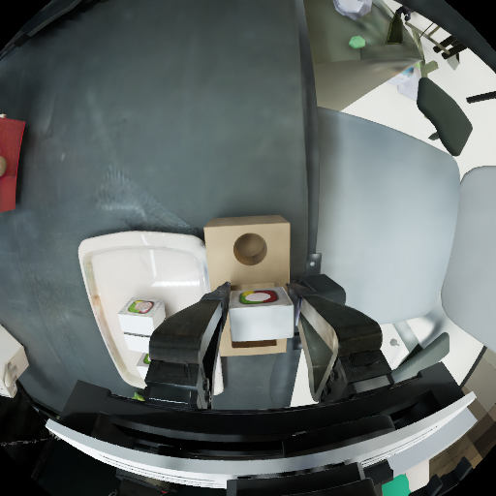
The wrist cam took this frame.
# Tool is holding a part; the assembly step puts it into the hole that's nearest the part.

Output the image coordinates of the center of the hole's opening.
[252, 298]
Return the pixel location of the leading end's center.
[257, 302]
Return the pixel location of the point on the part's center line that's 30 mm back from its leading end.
[260, 320]
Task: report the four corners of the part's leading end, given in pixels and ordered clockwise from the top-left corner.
[230, 290], [283, 286], [283, 313], [233, 317]
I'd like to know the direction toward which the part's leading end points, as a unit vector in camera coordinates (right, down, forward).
[-0.02, -0.12, 0.99]
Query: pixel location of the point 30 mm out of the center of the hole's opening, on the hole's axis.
[254, 320]
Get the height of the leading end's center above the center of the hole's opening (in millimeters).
11 mm
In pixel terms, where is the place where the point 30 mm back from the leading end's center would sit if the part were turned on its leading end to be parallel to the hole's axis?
[261, 326]
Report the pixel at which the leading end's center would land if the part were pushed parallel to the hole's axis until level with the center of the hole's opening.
[256, 294]
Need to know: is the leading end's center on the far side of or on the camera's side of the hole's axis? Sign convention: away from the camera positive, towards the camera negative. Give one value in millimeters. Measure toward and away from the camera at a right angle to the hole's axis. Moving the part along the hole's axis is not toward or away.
-3
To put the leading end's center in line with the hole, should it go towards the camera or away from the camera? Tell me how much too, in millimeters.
away, 3 mm
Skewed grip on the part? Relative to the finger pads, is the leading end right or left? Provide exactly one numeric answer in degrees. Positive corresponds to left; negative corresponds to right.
0
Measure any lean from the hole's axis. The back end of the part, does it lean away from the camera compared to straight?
No
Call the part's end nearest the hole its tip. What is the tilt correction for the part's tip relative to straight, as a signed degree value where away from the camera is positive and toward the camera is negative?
-9°
